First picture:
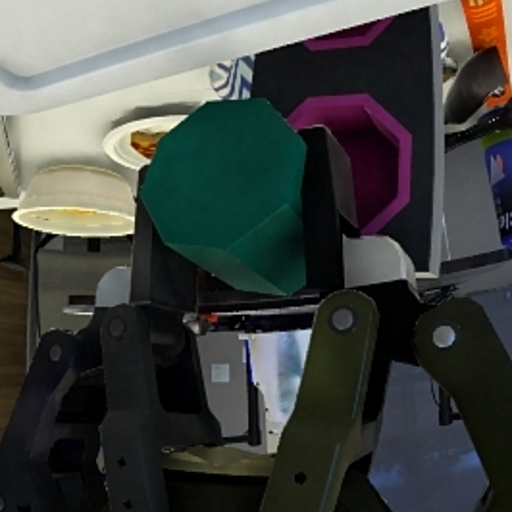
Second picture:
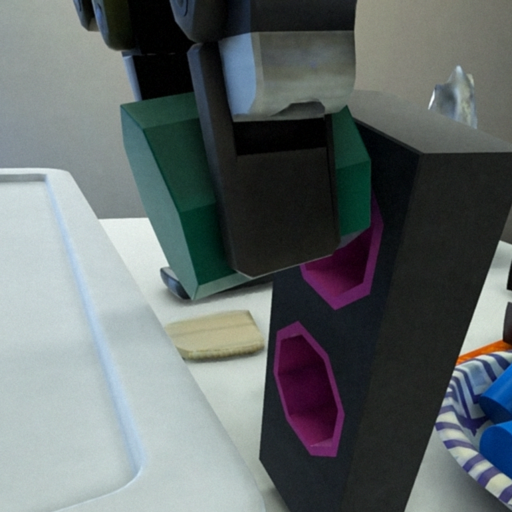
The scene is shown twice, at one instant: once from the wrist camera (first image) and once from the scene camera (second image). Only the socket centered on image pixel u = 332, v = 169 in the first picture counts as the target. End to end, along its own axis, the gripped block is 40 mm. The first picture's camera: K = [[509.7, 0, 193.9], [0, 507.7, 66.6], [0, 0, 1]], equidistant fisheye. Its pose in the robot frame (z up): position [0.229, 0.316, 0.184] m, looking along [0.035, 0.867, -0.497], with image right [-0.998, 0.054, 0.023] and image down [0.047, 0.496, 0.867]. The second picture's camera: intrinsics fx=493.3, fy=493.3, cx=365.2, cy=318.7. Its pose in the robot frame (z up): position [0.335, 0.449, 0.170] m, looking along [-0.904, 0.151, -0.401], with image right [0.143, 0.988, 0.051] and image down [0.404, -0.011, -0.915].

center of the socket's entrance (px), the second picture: (328, 222)
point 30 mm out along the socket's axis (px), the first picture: (298, 139)
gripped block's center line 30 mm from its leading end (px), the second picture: (204, 197)
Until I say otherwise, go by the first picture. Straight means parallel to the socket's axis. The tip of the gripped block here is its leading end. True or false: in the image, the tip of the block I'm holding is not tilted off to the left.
False
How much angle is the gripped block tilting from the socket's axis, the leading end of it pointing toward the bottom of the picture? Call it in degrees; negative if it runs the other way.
12
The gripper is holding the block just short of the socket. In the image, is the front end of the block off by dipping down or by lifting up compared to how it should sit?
down
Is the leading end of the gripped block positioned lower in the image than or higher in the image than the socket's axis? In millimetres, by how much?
lower, 18.4 mm
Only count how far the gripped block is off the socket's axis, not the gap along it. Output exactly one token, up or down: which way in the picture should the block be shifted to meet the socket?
up
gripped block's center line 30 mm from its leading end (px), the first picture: (233, 186)
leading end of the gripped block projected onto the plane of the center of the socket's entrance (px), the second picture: (362, 163)
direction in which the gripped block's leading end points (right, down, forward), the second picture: [0.83, -0.37, 0.43]
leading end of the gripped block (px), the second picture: (326, 164)
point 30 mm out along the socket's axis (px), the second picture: (227, 233)
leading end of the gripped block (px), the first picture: (277, 230)
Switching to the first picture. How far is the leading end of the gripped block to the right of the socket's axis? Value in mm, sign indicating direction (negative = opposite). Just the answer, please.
-14.8
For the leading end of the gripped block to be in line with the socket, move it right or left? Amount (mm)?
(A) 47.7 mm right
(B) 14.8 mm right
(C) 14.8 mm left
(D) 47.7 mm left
B
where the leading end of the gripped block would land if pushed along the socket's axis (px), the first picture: (290, 235)
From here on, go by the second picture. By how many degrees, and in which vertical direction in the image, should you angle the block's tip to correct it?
11° down
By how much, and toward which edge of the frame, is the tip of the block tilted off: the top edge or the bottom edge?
11° toward the top edge
